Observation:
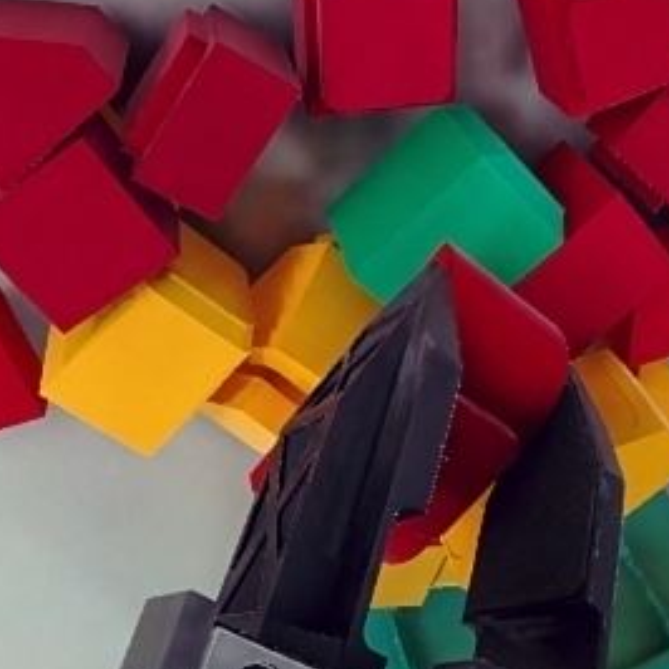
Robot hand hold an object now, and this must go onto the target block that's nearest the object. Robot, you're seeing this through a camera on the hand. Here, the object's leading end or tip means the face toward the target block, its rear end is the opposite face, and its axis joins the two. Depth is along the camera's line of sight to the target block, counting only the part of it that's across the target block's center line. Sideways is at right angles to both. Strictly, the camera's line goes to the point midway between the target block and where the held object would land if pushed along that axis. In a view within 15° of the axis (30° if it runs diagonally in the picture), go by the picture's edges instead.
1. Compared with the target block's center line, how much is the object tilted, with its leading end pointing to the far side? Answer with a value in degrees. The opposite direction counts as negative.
13
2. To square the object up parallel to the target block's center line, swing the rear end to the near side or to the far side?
far side
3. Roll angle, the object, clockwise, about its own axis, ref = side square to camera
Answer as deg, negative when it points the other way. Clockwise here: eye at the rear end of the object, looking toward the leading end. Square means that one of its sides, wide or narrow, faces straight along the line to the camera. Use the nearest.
-31
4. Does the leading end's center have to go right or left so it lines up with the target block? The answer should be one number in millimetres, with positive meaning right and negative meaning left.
25
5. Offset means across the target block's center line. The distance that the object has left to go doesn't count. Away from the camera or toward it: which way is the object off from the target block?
away
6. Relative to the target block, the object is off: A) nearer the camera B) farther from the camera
B
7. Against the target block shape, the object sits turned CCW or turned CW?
CCW
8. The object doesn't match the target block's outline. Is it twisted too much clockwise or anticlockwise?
anticlockwise
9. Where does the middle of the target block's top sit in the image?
x=463, y=255
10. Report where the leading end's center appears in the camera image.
x=402, y=403
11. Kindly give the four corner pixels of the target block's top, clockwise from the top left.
x=350, y=274, x=487, y=150, x=567, y=237, x=441, y=348
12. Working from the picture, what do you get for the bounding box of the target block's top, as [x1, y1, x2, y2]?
[350, 150, 567, 348]
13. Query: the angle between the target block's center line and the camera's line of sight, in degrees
37°
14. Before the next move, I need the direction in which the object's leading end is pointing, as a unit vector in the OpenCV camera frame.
[-0.22, -0.31, 0.93]
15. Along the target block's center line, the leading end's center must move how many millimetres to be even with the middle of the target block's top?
22 mm
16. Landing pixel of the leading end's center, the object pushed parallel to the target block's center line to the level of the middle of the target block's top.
x=377, y=338
